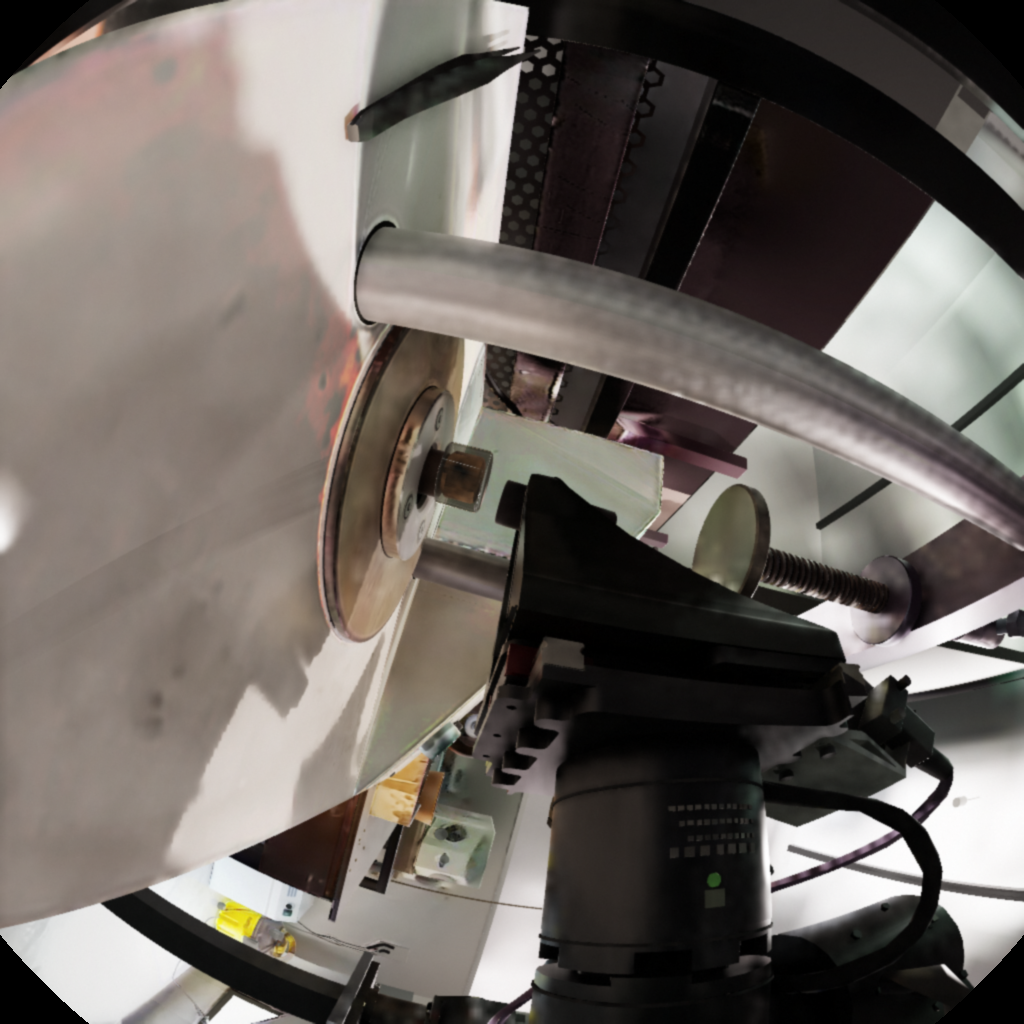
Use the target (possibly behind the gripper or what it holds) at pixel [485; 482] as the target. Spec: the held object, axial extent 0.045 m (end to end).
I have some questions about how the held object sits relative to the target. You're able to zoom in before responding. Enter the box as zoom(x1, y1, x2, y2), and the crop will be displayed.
zoom(420, 460, 580, 620)
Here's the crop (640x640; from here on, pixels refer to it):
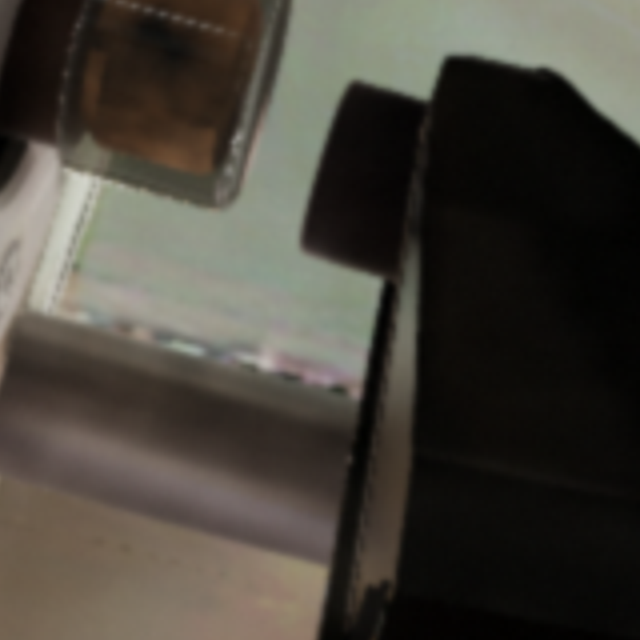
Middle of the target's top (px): (263, 91)
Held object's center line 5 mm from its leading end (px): (372, 180)
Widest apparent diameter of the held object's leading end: 181 px
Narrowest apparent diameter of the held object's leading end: 13 px
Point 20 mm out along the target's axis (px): (464, 144)
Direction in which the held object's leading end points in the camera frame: [-0.96, -0.29, 0.04]
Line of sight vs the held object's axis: 86°
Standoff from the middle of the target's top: 7.3 mm
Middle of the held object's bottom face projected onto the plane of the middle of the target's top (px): (252, 147)
